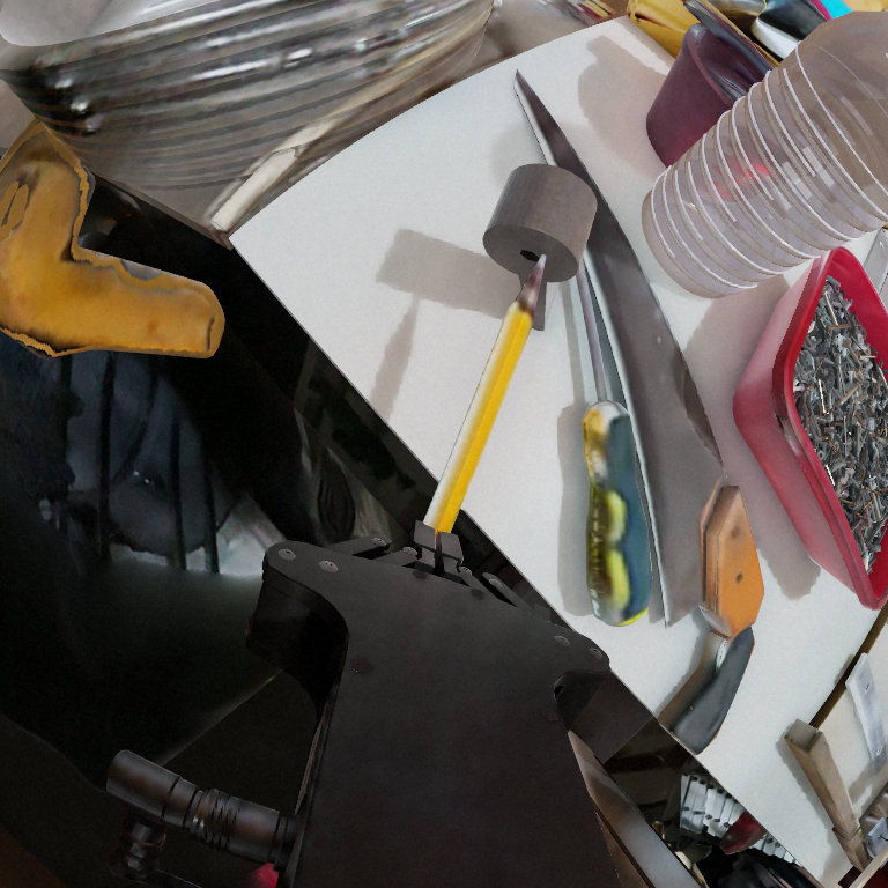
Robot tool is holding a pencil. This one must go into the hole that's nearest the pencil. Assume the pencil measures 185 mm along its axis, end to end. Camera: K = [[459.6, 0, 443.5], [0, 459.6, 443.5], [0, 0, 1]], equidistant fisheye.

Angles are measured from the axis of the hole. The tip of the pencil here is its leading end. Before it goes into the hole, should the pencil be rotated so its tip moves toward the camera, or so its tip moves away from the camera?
It should be rotated so its tip moves away from the camera.

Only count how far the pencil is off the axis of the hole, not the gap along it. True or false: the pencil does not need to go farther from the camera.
False

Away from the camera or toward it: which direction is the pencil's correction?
Away from the camera.

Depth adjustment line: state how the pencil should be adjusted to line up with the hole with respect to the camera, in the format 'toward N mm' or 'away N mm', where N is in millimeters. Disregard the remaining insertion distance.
away 6 mm

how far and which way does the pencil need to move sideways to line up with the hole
5 mm left

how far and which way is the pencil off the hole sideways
5 mm right

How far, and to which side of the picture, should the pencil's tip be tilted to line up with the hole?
1.7° to the left

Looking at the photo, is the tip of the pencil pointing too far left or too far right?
It's pointing too far right.

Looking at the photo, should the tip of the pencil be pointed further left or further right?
It should be pointed further left.
